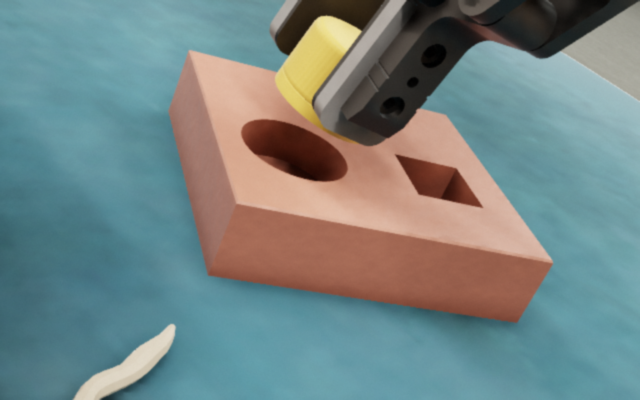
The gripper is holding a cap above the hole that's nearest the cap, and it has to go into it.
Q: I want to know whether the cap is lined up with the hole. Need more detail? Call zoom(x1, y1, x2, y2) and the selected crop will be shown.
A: zoom(180, 20, 410, 250)
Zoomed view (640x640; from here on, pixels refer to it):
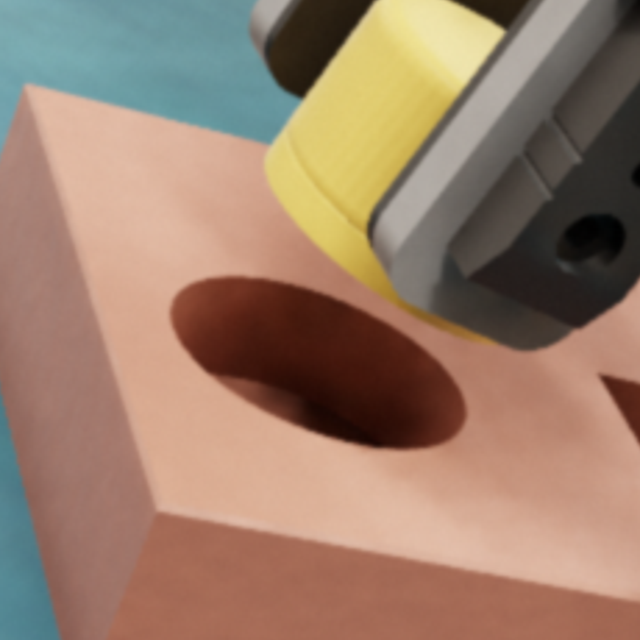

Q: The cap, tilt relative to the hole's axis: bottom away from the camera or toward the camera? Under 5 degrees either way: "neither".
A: neither

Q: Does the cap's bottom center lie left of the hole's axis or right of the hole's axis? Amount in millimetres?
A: Right, 2.3 mm

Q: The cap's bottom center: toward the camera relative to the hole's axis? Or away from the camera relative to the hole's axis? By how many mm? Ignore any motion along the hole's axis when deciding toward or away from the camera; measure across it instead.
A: Away, 1.0 mm

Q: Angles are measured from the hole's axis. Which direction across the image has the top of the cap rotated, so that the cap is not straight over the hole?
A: Right

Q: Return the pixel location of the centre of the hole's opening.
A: (320,359)

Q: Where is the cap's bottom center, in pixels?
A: (395,242)

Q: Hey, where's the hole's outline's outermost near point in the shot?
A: (292,424)

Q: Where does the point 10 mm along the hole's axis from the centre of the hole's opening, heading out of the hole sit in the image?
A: (355,274)

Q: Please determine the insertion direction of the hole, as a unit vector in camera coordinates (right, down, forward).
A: [-0.36, 0.81, 0.45]

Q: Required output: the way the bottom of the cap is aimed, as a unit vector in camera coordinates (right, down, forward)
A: [-0.56, 0.73, 0.39]

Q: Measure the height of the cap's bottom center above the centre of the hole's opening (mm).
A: 14.4 mm

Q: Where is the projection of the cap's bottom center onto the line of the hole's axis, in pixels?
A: (371,236)

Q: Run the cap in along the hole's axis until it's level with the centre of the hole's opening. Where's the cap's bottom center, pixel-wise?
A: (343,365)
